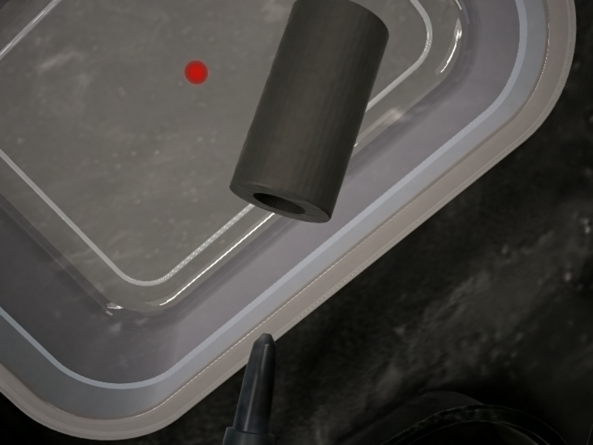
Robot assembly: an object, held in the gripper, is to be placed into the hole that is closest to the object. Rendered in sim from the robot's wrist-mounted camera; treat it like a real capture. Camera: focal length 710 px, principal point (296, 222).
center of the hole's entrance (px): (279, 203)
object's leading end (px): (266, 333)
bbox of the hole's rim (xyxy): [252, 192, 305, 214]
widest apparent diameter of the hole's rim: 56 px
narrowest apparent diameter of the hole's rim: 12 px
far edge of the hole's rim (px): (277, 209)
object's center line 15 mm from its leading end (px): (256, 397)
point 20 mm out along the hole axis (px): (254, 276)
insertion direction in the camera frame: [0.31, -0.93, 0.20]
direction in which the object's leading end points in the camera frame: [0.16, -0.97, 0.20]
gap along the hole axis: 32.8 mm
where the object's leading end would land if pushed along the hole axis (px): (308, 206)
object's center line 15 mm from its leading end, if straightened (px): (246, 394)
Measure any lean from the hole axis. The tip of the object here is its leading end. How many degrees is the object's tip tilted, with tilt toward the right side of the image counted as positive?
-8.9°
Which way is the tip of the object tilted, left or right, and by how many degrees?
Left, 8.9 degrees
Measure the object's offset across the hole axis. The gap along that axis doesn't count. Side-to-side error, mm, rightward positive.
7.3 mm
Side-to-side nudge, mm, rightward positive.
-7.3 mm
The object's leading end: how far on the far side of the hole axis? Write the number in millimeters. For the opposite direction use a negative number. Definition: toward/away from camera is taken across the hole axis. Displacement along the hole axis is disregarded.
-7.7
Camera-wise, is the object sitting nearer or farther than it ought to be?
nearer
